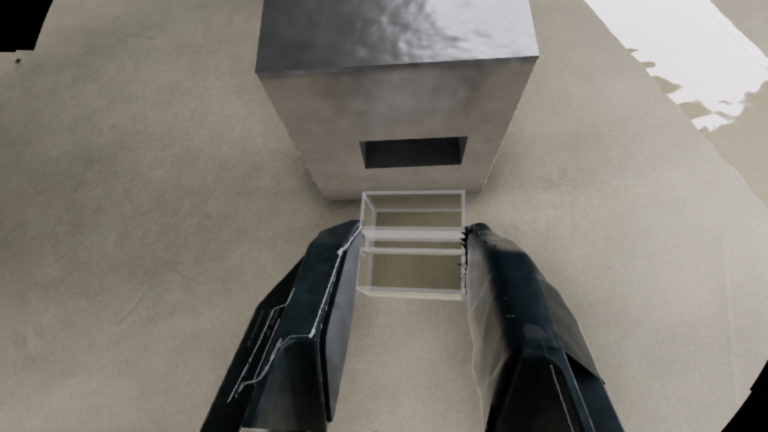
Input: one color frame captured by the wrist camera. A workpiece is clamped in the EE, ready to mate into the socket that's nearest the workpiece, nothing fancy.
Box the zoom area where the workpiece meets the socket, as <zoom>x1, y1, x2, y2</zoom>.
<zoom>290, 120, 540, 370</zoom>
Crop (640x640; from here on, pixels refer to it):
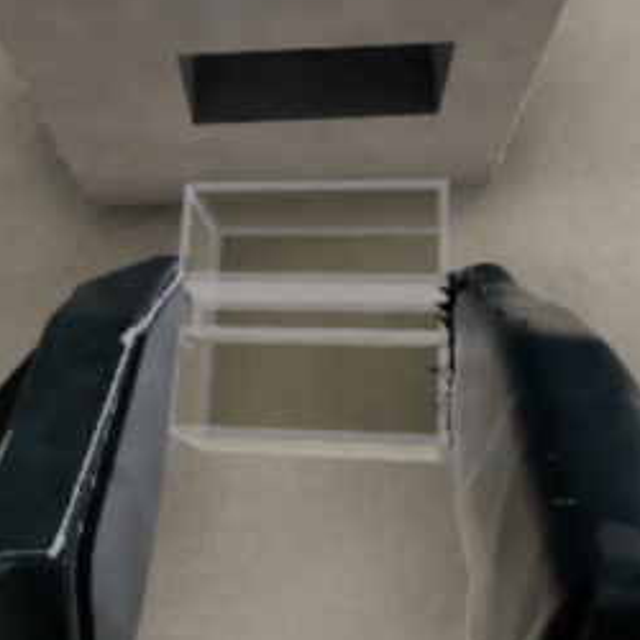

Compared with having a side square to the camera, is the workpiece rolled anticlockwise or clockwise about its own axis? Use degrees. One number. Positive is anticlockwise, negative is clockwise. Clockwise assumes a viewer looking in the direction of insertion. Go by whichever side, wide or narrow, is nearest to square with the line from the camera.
+8

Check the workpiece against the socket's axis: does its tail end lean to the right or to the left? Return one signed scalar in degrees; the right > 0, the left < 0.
-5

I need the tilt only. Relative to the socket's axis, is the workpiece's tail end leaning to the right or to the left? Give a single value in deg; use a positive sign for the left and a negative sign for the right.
+5

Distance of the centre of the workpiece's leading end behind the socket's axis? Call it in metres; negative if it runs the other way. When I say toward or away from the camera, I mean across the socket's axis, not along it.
+0.005

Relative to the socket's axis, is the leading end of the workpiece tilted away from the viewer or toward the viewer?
Toward

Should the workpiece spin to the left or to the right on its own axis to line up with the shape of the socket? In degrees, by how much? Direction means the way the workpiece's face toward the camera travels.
Right, 7 degrees
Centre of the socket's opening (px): [315, 86]
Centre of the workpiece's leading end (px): [321, 205]
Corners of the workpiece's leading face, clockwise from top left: [185, 182], [448, 179], [448, 227], [215, 228]
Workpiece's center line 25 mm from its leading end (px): [312, 421]
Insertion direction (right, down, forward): [-0.02, -0.94, 0.35]
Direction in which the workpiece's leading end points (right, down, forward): [0.07, -0.95, 0.31]

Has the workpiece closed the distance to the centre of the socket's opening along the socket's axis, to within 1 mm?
No
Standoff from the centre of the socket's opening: 0.013 m
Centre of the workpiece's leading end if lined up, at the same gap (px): [319, 190]
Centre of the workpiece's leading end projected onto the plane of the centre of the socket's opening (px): [317, 104]
